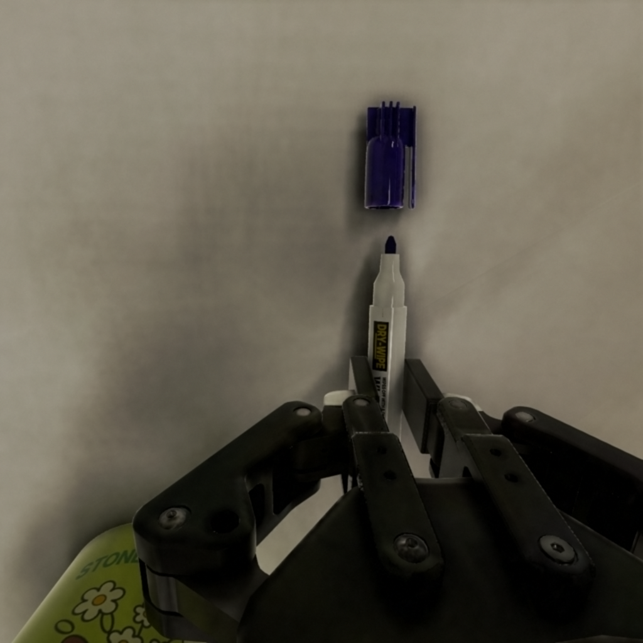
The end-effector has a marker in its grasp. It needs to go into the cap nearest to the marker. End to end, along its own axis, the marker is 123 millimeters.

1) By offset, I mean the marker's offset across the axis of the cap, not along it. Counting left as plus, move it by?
3.3 mm
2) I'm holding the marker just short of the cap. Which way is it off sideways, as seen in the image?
Right.
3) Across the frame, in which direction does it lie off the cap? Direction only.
right
